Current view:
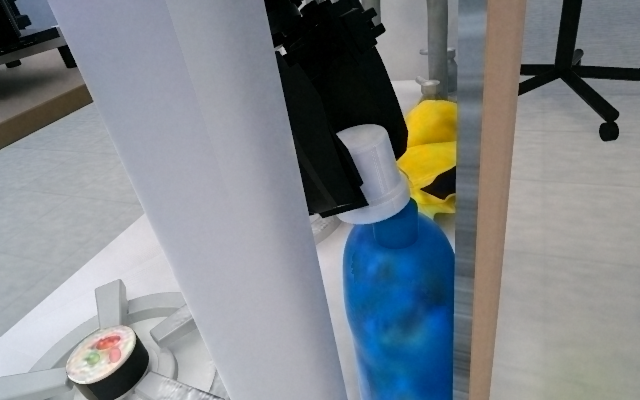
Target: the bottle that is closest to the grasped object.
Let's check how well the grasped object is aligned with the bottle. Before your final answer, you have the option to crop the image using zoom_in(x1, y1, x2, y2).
zoom_in(290, 120, 430, 260)
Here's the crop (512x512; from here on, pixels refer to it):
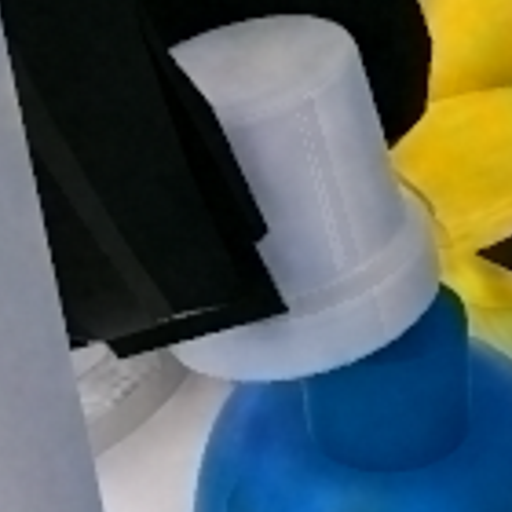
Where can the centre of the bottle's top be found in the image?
(379, 314)
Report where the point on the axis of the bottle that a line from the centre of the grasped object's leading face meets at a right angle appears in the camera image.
(377, 284)
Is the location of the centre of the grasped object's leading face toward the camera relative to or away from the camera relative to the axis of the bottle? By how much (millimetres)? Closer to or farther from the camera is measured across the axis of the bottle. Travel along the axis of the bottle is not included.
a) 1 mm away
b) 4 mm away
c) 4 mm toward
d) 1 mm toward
d
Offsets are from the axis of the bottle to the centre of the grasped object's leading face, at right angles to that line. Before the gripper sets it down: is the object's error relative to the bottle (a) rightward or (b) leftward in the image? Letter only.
b
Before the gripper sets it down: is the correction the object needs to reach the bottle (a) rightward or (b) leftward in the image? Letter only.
a
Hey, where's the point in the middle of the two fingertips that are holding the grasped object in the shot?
(272, 254)
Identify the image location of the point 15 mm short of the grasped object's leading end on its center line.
(259, 154)
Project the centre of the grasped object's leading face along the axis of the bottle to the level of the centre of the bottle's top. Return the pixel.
(303, 329)
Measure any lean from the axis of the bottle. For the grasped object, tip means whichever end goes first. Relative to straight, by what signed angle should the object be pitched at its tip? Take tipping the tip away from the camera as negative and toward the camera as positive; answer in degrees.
-3°
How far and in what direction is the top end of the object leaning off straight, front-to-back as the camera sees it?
3° away from the camera
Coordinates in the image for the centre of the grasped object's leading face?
(300, 299)
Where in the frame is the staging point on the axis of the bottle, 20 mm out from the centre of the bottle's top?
(363, 120)
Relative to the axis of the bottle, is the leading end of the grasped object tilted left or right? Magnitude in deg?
8° right
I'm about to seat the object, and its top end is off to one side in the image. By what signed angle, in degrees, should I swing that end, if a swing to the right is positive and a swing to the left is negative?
8°
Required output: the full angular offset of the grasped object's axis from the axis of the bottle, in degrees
8
